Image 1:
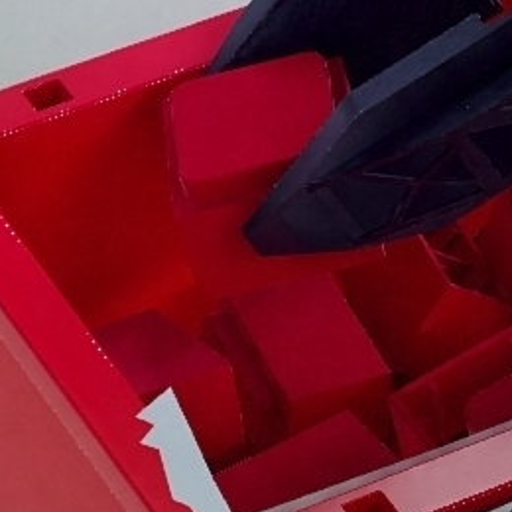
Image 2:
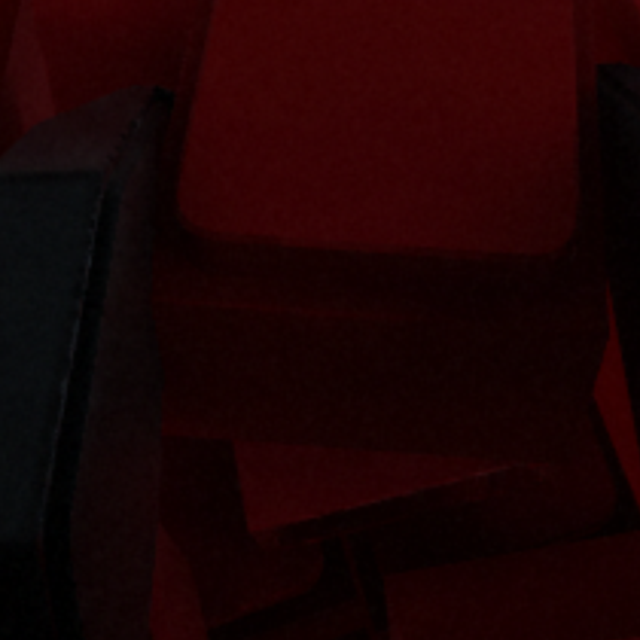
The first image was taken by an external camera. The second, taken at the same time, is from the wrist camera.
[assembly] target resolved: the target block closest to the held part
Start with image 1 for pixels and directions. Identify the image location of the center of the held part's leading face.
(285,220)
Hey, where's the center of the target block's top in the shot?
(304,327)
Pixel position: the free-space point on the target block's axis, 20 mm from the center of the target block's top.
(306,240)
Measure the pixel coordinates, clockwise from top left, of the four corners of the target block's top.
(217,283), (319,255), (392,372), (288,402)
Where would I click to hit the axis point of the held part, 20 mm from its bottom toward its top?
(256,130)
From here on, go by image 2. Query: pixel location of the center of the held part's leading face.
(378,273)
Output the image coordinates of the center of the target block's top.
(386,393)
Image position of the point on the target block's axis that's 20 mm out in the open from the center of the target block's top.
(378,334)
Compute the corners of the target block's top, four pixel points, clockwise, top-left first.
(212,337), (514,264), (569,451), (246,534)
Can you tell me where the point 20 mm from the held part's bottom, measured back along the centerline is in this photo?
(385,118)
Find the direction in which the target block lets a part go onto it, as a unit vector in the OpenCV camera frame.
[0.03, 0.48, 0.87]
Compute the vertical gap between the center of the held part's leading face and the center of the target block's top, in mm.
24.9 mm
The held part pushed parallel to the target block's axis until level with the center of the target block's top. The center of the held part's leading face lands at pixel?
(388,355)
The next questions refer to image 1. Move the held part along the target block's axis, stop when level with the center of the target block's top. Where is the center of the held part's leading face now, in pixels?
(282,329)
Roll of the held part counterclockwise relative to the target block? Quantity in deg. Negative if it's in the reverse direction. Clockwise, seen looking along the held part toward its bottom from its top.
-17
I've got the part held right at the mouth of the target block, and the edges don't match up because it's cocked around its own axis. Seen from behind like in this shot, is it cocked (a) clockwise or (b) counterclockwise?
a
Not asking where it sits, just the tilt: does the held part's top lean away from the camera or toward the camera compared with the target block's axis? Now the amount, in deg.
Away, 1 degree
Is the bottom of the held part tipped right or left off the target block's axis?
Right
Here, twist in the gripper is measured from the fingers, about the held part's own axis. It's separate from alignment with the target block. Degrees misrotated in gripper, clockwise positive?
+8°
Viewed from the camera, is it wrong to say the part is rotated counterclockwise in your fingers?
Yes
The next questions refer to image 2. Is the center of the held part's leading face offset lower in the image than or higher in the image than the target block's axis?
Higher
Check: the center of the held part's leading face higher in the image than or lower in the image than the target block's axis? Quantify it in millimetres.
Higher, 3.7 mm
